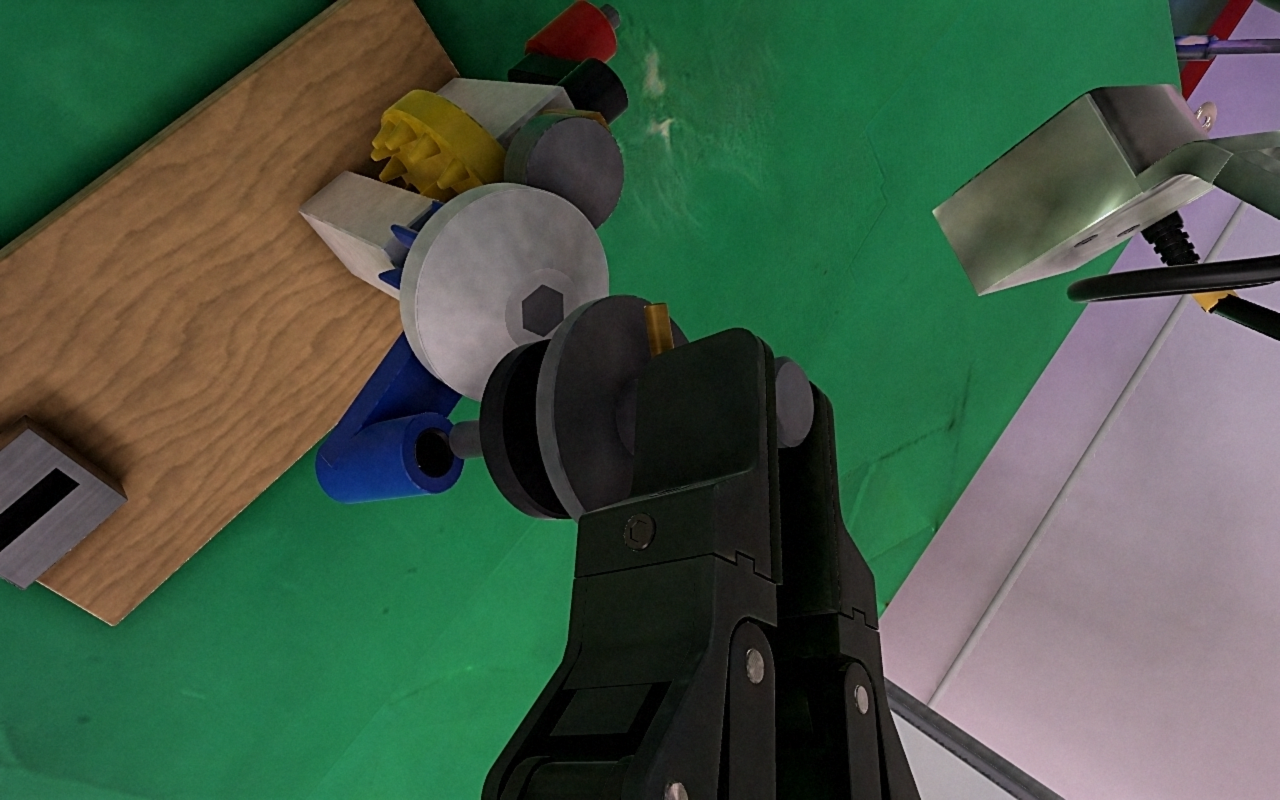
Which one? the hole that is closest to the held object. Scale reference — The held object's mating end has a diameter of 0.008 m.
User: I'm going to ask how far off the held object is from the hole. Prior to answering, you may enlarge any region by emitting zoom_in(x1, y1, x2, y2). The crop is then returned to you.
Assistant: zoom_in(370, 330, 570, 530)
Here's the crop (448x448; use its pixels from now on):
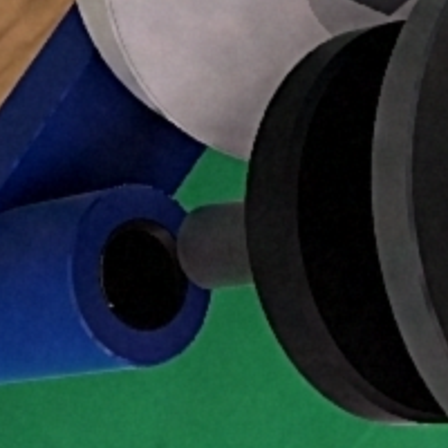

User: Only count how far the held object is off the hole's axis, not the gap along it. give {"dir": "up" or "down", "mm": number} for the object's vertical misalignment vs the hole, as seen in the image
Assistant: {"dir": "up", "mm": 1.7}

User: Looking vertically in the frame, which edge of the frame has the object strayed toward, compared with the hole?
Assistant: The top edge

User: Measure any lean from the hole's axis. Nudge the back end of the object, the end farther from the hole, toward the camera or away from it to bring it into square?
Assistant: Away from it

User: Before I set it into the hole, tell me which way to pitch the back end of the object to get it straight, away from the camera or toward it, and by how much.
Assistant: Away from the camera by 2°

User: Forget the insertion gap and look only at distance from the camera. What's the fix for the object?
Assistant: Move it toward the camera.

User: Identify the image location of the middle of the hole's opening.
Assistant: (143, 274)

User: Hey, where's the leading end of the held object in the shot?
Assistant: (205, 247)

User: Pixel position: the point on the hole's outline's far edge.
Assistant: (180, 269)

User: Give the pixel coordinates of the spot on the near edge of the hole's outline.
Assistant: (105, 279)

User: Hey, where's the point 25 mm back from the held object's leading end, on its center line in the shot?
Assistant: (392, 225)

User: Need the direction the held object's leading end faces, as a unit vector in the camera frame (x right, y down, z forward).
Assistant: [-0.77, 0.11, 0.62]

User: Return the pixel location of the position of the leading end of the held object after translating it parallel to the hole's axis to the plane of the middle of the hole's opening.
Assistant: (183, 250)

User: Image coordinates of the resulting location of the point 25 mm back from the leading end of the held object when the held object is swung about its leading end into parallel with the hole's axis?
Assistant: (399, 221)

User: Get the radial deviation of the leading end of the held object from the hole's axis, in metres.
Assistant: 0.0053 m
